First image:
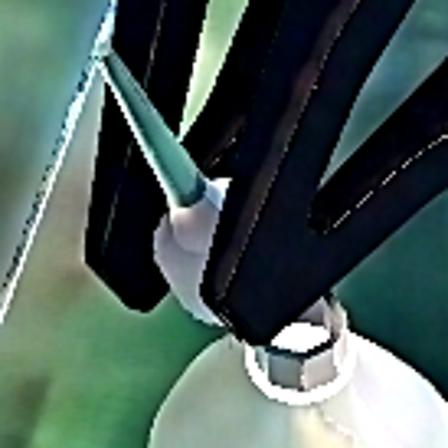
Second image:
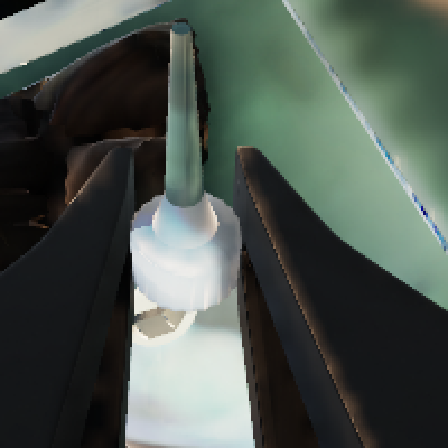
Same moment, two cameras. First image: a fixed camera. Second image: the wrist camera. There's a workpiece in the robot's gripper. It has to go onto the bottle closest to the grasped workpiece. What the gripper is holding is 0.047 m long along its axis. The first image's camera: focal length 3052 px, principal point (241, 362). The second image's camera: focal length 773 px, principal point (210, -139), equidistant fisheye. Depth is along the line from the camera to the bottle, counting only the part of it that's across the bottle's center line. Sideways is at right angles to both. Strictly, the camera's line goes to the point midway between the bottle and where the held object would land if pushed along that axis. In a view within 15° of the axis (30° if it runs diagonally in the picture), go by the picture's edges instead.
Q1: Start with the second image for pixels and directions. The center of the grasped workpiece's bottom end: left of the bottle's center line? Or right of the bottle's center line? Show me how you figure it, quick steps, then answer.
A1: Bottom at (186, 268), bottle at (139, 287)
Gap along the axis ≈ 4.4 mm
Pushed straight on, it lands at (193, 280)
Its miss has a component of 48.4 px right
Scale that way ≈ 6.37 px/mm
Offset = 48.4 / 6.37 = 7.6 mm
=> right

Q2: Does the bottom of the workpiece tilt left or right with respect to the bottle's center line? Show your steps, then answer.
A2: Bottom at (186, 268)
30 mm back along its center line: (182, 133)
If it were straight, that would be at (122, 163)
The difference has a component of 67.0 px right
At about 8.11 px/mm, that's 67.0 / 8.11 = 8.3 mm
Its upper end leans asin(8.3 / 30) = 16° that way, so its bottom points left
=> left
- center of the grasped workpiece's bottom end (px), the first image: (238, 273)
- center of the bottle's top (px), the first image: (298, 320)
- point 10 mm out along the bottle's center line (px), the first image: (294, 276)
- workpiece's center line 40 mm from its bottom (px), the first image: (123, 85)
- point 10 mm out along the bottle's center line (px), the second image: (118, 259)
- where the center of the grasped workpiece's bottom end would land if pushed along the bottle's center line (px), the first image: (240, 292)
